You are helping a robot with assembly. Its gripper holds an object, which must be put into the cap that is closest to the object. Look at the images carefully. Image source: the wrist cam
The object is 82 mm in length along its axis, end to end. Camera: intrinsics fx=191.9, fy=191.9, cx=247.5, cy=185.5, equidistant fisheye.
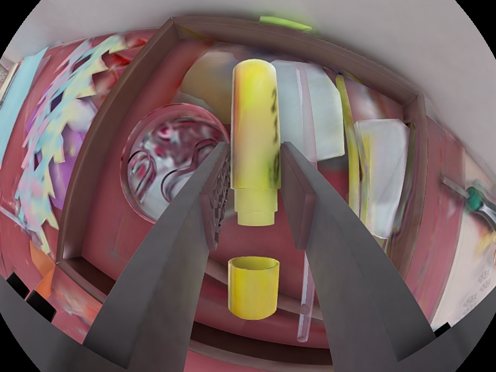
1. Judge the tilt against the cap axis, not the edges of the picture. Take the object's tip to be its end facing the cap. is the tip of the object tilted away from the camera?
yes
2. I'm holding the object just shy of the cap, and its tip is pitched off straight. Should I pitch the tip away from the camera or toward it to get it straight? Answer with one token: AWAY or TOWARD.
TOWARD
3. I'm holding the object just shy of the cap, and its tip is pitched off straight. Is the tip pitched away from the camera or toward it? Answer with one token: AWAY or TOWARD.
AWAY
